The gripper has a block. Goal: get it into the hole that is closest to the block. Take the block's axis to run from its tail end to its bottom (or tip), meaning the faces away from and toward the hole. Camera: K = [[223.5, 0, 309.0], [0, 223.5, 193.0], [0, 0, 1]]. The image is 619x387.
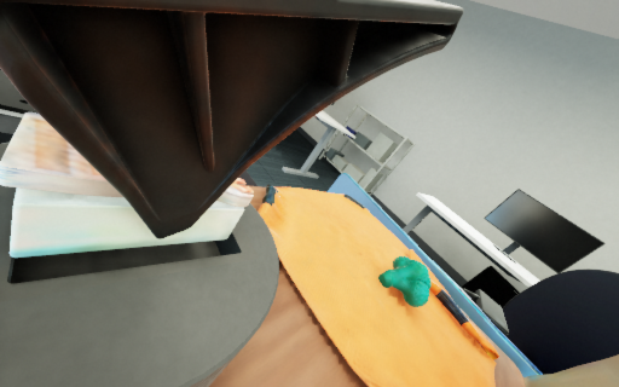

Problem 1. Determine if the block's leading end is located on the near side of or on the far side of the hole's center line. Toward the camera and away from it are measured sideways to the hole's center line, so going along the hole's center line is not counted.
Far side

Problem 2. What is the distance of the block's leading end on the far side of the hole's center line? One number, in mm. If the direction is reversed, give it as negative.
+3.1

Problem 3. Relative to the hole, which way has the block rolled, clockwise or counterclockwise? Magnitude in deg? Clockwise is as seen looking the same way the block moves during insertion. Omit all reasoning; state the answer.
Counterclockwise, 1°

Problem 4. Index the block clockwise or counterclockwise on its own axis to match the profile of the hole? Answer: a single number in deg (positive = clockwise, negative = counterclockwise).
+1

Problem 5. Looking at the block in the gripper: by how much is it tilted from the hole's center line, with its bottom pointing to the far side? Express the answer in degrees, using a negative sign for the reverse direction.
0

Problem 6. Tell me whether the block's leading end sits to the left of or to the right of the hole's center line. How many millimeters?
Left, 4.7 mm

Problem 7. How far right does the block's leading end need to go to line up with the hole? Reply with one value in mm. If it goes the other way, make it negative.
+4.7

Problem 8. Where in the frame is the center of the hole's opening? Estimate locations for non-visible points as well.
(152, 224)

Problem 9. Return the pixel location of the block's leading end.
(142, 215)

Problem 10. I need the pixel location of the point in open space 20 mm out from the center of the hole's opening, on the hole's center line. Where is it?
(166, 190)

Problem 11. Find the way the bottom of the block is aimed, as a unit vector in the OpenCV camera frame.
[-0.54, 0.75, 0.37]

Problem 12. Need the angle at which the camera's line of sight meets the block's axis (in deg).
47°

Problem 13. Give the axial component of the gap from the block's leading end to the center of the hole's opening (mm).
1.2 mm

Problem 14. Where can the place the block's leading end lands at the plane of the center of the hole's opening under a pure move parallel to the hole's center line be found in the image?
(141, 217)
